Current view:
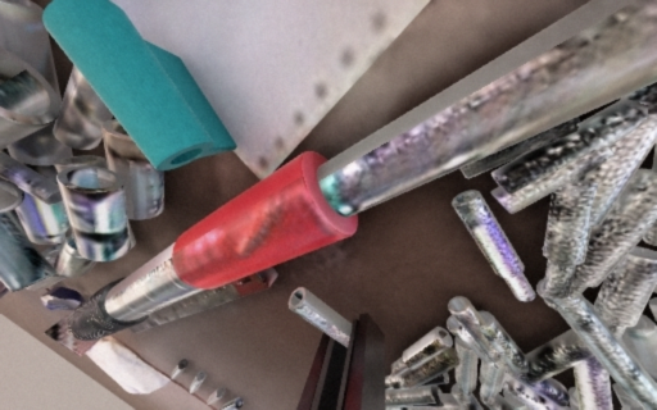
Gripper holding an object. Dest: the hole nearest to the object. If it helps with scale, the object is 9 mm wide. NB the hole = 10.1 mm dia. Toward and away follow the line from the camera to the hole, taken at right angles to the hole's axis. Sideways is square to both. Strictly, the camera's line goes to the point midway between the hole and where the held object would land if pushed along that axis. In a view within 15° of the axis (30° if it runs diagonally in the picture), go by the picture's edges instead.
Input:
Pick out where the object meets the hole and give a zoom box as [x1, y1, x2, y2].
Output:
[70, 60, 420, 410]
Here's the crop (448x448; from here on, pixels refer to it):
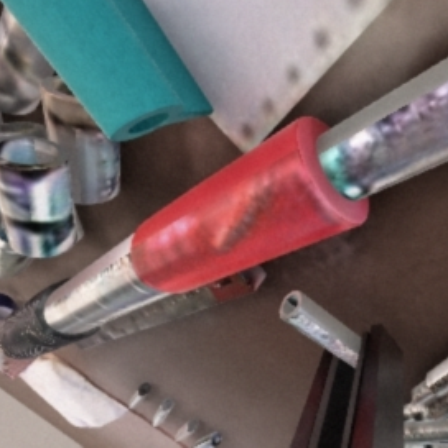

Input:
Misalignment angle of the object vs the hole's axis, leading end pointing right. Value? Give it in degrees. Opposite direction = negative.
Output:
-14.1

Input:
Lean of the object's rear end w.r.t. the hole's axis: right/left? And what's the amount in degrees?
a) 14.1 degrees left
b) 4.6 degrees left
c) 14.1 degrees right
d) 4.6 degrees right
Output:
c

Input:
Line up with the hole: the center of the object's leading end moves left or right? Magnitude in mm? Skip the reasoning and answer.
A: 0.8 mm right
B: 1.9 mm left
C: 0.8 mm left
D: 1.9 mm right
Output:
B

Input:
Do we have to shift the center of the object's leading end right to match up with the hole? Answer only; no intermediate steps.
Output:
No

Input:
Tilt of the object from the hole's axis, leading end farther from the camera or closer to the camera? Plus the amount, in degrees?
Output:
Closer, 9.6 degrees

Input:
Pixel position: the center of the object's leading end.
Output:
(290, 304)

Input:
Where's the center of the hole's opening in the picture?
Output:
(149, 123)

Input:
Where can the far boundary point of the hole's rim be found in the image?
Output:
(152, 127)

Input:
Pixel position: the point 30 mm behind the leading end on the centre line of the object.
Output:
(348, 346)

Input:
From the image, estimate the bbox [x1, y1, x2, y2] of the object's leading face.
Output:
[278, 289, 302, 319]

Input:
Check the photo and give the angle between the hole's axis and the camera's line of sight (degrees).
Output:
76.7 degrees

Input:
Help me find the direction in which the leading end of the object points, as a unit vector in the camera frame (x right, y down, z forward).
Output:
[-0.59, -0.67, -0.46]

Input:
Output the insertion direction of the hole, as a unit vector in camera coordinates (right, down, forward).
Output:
[-0.49, -0.84, -0.23]

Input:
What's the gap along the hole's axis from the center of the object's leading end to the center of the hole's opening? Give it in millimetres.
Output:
60.0 mm

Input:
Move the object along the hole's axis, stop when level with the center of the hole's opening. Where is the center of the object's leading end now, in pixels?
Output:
(156, 117)
